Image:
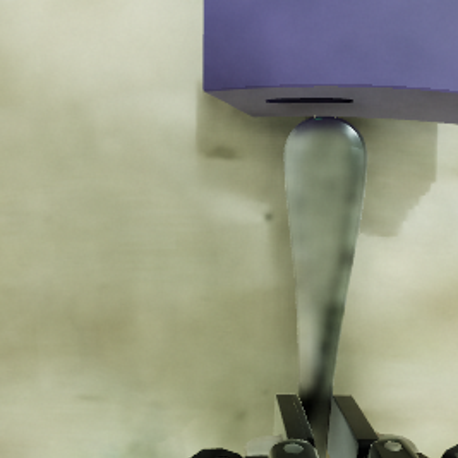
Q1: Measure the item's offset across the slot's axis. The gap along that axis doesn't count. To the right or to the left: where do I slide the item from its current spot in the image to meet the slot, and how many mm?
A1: To the left, 5 mm
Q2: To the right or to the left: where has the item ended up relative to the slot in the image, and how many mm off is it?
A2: To the right, 5 mm
